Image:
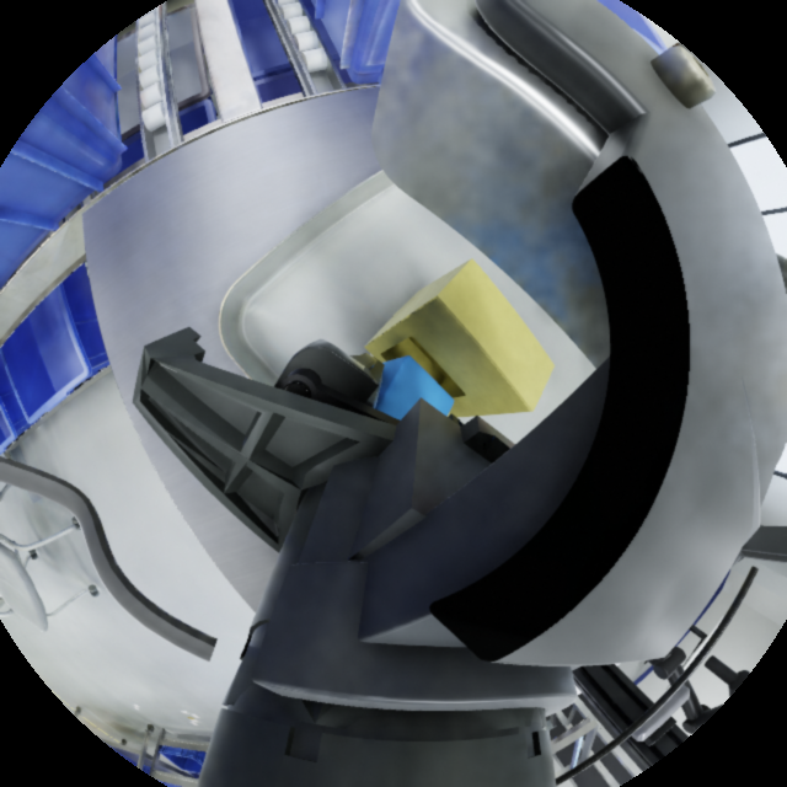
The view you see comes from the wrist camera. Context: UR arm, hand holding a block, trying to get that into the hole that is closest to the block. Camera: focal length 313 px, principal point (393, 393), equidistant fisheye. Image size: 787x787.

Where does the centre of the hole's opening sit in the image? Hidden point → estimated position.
(420, 373)

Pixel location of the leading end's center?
(412, 381)

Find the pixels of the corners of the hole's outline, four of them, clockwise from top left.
(379, 354), (411, 335), (467, 395), (426, 402)

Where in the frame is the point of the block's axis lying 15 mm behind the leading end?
(400, 403)

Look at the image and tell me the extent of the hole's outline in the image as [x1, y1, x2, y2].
[379, 335, 467, 402]

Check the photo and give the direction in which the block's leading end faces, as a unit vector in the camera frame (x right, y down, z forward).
[0.47, -0.79, 0.39]

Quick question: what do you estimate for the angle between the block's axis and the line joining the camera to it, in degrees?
63

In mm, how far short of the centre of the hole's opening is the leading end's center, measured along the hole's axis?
6.8 mm

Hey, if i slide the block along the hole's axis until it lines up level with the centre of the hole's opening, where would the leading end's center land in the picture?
(419, 372)

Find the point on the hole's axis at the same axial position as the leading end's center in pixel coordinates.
(413, 382)

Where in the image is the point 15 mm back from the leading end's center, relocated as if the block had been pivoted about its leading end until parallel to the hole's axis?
(396, 401)

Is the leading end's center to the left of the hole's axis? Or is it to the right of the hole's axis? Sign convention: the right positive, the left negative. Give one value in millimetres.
-0.5

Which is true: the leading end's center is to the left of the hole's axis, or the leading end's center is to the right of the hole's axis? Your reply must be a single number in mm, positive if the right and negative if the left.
-0.5

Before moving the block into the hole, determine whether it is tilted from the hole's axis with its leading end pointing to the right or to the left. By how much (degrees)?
8° left

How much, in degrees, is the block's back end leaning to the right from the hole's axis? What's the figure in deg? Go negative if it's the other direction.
8

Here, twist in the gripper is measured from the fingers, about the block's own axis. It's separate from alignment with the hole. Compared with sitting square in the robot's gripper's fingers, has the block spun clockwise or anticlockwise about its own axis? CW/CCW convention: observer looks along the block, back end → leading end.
Clockwise

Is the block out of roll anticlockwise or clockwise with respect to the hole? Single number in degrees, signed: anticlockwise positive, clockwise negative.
-9
